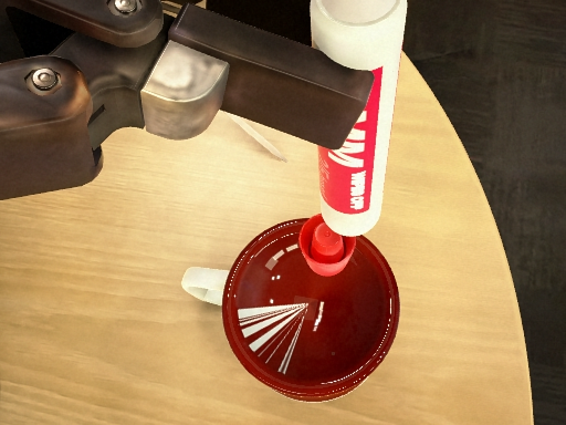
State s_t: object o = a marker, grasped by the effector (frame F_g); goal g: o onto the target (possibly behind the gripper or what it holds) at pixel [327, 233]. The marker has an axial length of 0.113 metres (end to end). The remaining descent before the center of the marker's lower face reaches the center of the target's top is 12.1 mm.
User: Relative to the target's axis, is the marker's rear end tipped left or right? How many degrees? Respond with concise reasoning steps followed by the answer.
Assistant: Bottom at (350, 209)
50 mm back along its center line: (353, 123)
If it were straight, that would be at (361, 136)
The difference has a component of 8.3 px left
At about 4.35 px/mm, that's 8.3 / 4.35 = 1.9 mm
Its rear end leans asin(1.9 / 50) = 2° that way, so its bottom points right
=> 2° left
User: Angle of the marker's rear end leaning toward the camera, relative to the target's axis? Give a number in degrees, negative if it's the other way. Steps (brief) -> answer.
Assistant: Bottom at (350, 209)
50 mm back along its center line: (353, 123)
If it were straight, that would be at (361, 136)
The difference has a component of 12.7 px away from the camera
At about 3.89 px/mm, that's 12.7 / 3.89 = 3.3 mm
Its rear end leans asin(3.3 / 50) = 4° that way, so its bottom points toward the camera
=> -4
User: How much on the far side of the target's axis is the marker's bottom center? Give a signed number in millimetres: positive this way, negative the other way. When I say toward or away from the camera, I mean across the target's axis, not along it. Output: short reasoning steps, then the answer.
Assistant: Bottom at (350, 209), target at (327, 233)
Gap along the axis ≈ 12.1 mm
Pushed straight on, it lands at (348, 222)
Its miss has a component of 13.8 px away from the camera
Scale that way ≈ 2.93 px/mm
Offset = 13.8 / 2.93 = 4.7 mm
=> +4.7
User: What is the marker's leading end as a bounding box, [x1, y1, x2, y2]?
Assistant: [321, 183, 380, 237]
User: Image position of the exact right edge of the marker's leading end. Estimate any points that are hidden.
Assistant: (380, 211)
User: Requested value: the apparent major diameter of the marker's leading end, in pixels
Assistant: 59
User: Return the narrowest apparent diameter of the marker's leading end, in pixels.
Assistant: 54
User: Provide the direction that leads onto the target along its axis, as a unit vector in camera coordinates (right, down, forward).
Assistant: [0.06, 0.33, 0.94]
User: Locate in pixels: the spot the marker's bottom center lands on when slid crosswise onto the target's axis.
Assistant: (327, 222)
